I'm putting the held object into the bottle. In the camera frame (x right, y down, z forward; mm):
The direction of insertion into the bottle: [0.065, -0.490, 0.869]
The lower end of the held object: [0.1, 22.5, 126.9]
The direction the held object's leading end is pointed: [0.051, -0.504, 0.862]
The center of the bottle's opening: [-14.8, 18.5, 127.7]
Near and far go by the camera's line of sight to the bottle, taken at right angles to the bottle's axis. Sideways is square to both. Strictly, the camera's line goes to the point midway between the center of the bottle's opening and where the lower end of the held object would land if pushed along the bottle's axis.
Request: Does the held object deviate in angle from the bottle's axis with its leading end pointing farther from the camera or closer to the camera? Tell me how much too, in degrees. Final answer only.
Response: closer, 1 degree

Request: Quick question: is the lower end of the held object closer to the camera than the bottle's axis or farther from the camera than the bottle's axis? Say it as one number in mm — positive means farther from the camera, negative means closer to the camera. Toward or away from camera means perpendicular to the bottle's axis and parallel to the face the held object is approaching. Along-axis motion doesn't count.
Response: 1

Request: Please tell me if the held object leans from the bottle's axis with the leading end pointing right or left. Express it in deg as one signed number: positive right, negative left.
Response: -1

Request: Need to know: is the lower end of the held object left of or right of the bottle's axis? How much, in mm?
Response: right, 15 mm
